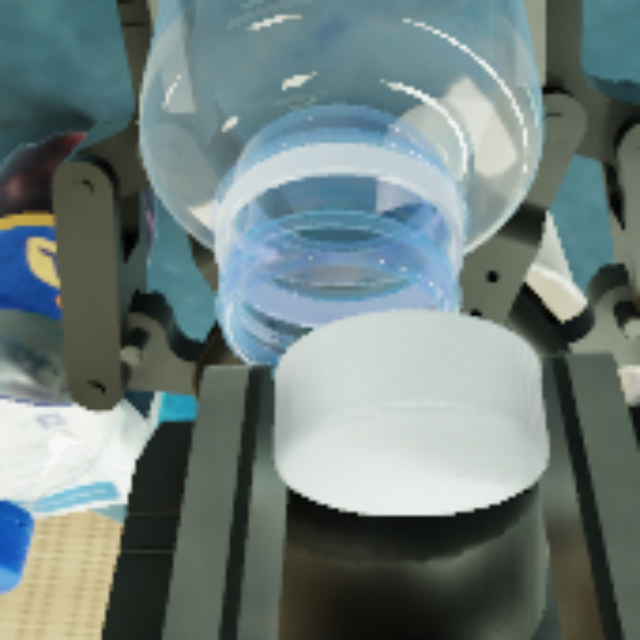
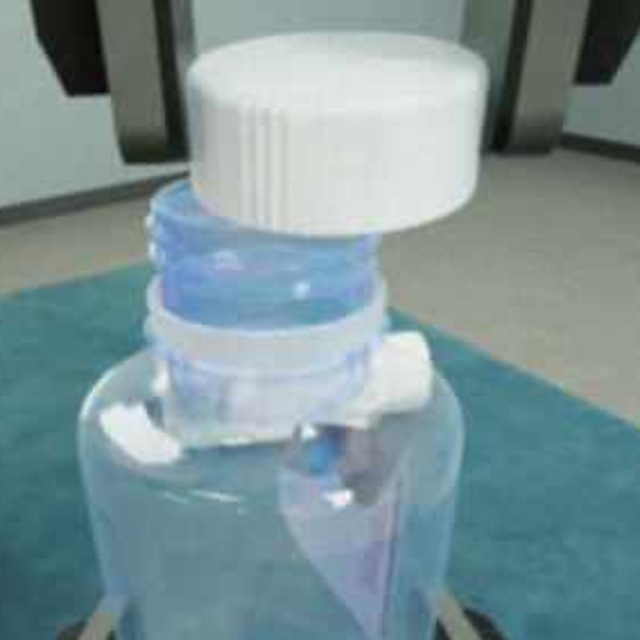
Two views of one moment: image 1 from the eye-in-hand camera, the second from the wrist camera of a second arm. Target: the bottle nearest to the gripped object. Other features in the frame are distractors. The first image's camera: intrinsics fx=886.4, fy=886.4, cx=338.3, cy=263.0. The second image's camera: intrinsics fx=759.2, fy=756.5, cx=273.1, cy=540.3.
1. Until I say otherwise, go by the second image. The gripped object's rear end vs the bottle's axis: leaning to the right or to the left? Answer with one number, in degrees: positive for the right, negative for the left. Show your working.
Leading end at (331, 181)
10 mm back along its center line: (334, 81)
If it were straight, that would be at (334, 79)
The difference has a component of 0.5 px to the left
At about 9.59 px/mm, that's 0.5 / 9.59 = 0.1 mm
Its rear end leans asin(0.1 / 10) = 1° that way, so its leading end points to the right
=> -1
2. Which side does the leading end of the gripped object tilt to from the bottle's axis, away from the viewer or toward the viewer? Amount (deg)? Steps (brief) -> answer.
Leading end at (331, 181)
10 mm back along its center line: (334, 81)
If it were straight, that would be at (334, 79)
The difference has a component of 1.2 px toward the viewer
At about 1.53 px/mm, that's 1.2 / 1.53 = 0.8 mm
Its rear end leans asin(0.8 / 10) = 5° that way, so its leading end points away from the viewer
=> 5° away
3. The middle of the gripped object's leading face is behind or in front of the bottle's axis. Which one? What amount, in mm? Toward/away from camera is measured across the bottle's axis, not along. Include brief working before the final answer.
The second image: leading end at (331, 181), bottle at (264, 194)
The first image: leading end at (407, 378), bottle at (338, 330)
Let g be the gap along the axis, d the offset away from the second image's camera, and s the offset to the right in the second image
s ≈ 8.0 mm
In the second image it looks 1.1 mm out along the axis: 0.97 g + 0.25 d - 0.01 s = 1.1
In the first image it looks 5.6 mm out along the axis: 0.81 g - 0.58 d - 0.04 s = 5.6
Solving: g = 2.8 mm, d = -6.3 mm
=> 6.3 mm in front
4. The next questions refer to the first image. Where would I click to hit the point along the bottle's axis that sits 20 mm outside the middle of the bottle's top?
(336, 488)
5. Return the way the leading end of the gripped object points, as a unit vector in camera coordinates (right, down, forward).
[0.01, -0.82, 0.58]
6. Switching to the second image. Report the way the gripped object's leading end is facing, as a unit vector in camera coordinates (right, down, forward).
[0.03, 0.72, 0.69]
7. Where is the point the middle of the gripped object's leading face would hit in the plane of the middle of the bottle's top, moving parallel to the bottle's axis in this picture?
(331, 207)
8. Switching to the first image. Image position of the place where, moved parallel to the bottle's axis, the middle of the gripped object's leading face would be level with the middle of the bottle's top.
(406, 358)
